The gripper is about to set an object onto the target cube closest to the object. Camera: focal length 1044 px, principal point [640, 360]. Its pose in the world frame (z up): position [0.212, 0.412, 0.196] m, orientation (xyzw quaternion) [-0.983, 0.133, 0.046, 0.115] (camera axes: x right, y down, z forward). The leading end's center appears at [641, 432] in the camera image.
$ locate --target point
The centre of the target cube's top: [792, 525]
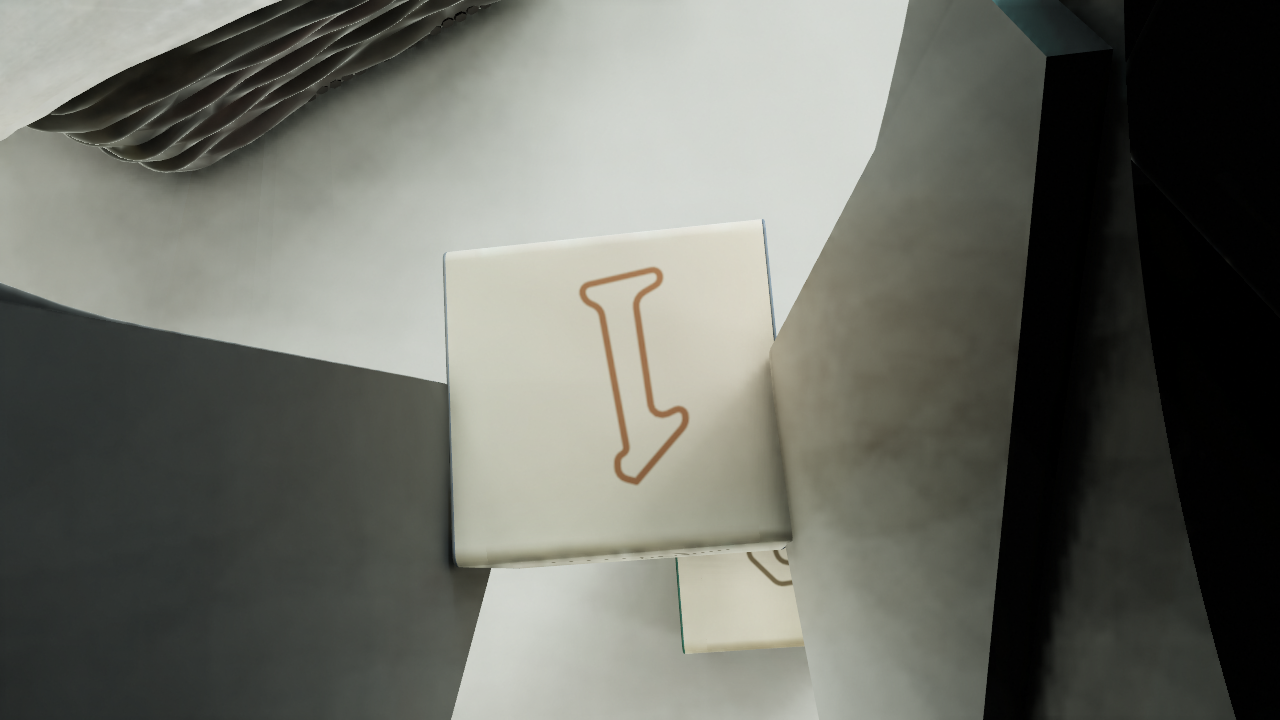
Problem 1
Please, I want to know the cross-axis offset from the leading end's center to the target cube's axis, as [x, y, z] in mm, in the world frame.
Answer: [14.5, -14.5, 0.0]
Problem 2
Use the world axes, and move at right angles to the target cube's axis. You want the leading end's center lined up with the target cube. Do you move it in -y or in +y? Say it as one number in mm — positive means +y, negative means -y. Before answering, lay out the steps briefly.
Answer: Move right ≈ 17.7 mm, along [0.97, -0.25, 0.00]
Move down in the image ≈ 10.3 mm, along [-0.25, -0.97, 0.00]
y: 17.7 × -0.25 + 10.3 × -0.97 = -14.4 mm
Final answer: -14.4
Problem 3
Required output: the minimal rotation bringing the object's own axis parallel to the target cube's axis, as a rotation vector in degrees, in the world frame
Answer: [-1, 0, 0]
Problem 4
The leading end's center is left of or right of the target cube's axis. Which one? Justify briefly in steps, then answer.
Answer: Leading end at [641, 432], target cube at [792, 525]
Gap along the axis ≈ 12.3 mm
Pushed straight on, it lands at [652, 446]
Its miss has a component of 138.5 px left
Scale that way ≈ 7.83 px/mm
Offset = 138.5 / 7.83 = 17.7 mm
Final answer: Left
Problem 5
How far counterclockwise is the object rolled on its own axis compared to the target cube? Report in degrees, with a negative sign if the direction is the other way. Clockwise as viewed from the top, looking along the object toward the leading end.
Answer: 0
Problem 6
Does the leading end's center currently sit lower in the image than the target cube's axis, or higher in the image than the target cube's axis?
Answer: Higher
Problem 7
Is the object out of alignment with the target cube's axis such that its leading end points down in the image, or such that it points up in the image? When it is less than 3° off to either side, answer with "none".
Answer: none
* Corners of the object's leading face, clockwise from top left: [509, 323], [758, 298], [783, 549], [520, 569]
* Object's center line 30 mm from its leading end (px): [602, 386]
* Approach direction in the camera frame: [0.12, 0.21, 0.97]
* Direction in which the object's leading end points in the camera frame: [0.12, 0.21, 0.97]
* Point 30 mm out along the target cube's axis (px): [798, 506]
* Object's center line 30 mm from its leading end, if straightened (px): [601, 383]
